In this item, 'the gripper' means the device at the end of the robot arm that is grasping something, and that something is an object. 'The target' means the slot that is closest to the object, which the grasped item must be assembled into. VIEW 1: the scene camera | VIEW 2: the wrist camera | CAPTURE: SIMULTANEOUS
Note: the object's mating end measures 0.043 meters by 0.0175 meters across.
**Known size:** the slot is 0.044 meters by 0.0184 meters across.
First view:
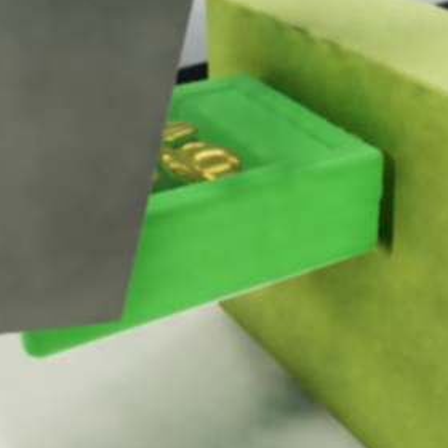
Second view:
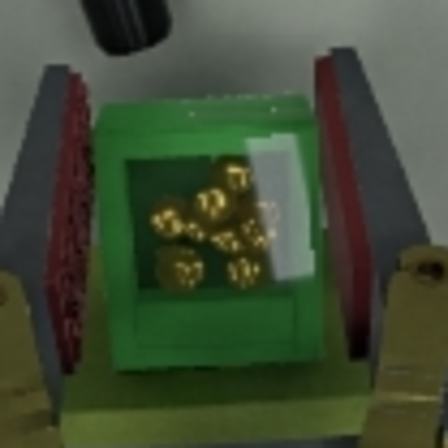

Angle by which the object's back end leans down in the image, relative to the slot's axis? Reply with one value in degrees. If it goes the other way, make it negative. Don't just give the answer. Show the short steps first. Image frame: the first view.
Leading end at (310, 152)
20 mm back along its center line: (202, 179)
If it were straight, that would be at (203, 180)
The difference has a component of 1.7 px up in the image
At about 6.39 px/mm, that's 1.7 / 6.39 = 0.3 mm
Its back end leans asin(0.3 / 20) = 1° that way, so its leading end points down in the image
So: -1

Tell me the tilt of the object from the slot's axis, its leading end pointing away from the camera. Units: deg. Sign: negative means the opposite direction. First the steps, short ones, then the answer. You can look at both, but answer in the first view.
If it were straight, the object would be seen about 60° from end-on
It's seen about 61° from end-on
Its back end leans 61 - 60 = 1° away from the camera, so its leading end points towards the camera
So: -1

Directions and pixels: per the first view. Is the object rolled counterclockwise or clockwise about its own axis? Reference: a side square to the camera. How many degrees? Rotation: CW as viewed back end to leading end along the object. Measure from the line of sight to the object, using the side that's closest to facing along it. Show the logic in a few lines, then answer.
Across its leading end, its midline runs from (309, 196) to (310, 105)
Square to the camera, that would run from (322, 200) to (298, 103)
So it's rolled about 28° clockwise
So: 28 deg clockwise

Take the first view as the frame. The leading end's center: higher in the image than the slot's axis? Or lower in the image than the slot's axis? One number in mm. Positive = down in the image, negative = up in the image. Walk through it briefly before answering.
Leading end at (310, 152), slot at (313, 162)
Gap along the axis ≈ 0.9 mm
Pushed straight in, it lands at (314, 150)
Its miss has a component of 11.3 px up in the image
Scale that way ≈ 5.91 px/mm
Offset = 11.3 / 5.91 = 1.9 mm
So: -1.9

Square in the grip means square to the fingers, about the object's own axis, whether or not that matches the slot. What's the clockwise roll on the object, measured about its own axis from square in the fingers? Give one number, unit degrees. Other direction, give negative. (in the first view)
1

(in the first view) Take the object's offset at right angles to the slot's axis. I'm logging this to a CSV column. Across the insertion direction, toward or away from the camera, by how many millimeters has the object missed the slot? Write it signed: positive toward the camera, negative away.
1.2

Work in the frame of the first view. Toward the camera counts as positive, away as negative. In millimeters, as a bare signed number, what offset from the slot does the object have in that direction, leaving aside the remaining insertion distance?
1.2
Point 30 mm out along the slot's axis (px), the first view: (149, 208)
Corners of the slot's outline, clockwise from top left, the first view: (248, 76), (395, 156), (392, 265), (250, 167)
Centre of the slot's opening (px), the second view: (218, 343)
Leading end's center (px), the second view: (217, 346)
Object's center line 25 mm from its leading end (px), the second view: (211, 244)
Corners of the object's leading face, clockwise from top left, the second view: (118, 328), (316, 319), (322, 363), (112, 372)
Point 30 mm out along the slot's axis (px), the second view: (209, 220)
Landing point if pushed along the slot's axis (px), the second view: (217, 349)

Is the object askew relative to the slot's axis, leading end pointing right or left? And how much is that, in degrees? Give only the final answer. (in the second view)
1 deg left

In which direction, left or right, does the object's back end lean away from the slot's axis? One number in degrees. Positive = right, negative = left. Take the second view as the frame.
1
